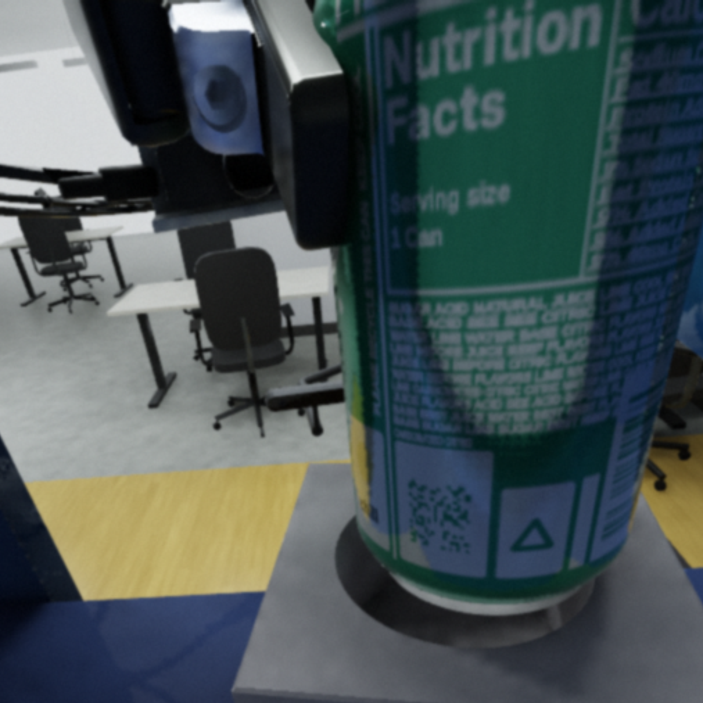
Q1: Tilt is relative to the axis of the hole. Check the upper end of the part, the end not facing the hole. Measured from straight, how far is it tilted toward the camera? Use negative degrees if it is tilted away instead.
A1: -4°

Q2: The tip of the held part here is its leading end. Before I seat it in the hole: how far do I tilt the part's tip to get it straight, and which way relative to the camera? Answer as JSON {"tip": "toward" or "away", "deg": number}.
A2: {"tip": "away", "deg": 4}

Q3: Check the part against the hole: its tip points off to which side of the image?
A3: Right

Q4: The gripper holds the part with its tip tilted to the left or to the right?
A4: The tip is tilted to the right.

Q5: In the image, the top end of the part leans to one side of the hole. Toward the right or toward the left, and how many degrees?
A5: Toward the left, 3°

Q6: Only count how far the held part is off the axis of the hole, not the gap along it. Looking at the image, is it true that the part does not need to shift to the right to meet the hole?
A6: Yes

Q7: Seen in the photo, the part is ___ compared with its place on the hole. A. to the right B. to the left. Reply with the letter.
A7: A

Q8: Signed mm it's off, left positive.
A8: -5.4 mm
